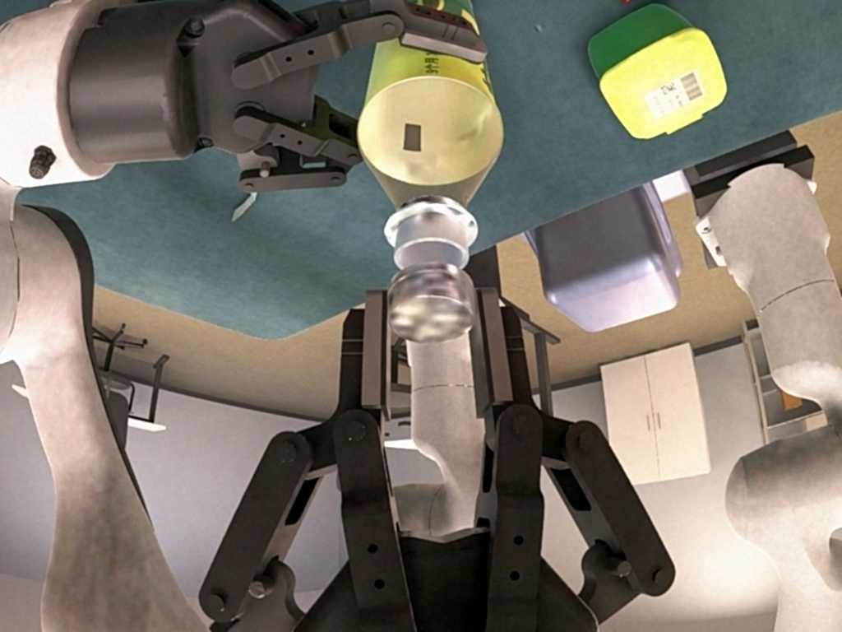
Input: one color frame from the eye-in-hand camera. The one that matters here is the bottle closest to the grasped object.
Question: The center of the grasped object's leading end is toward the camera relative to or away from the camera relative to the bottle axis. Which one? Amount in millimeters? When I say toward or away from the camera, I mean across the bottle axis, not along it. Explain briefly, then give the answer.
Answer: Leading end at [430, 291], bottle at [431, 260]
Gap along the axis ≈ 10.3 mm
Pushed straight on, it lands at [430, 264]
Its miss has a component of 3.9 px away from the camera
Scale that way ≈ 1.56 px/mm
Offset = 3.9 / 1.56 = 2.5 mm
So: away, 2.5 mm
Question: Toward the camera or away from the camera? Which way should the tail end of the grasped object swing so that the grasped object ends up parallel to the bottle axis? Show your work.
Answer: If it were straight, the grasped object would be seen about 63° from end-on
It's seen about 50° from end-on
Its tail end leans 63 - 50 = 13° toward the camera, so its leading end points away from the camera
So: away
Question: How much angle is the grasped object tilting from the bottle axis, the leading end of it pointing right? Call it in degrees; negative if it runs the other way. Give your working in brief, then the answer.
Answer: Leading end at [430, 291]
10 mm back along its center line: [431, 316]
If it were straight, that would be at [430, 319]
The difference has a component of 1.1 px right
At about 3.2 px/mm, that's 1.1 / 3.2 = 0.3 mm
Its tail end leans asin(0.3 / 10) = 2° that way, so its leading end points left
So: -2
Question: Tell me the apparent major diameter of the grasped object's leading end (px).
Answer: 86 px
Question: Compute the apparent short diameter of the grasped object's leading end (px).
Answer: 55 px
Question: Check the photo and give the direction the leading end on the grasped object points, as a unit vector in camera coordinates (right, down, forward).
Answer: [-0.03, -0.81, 0.59]
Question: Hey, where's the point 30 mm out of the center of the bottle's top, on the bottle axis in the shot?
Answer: [432, 345]
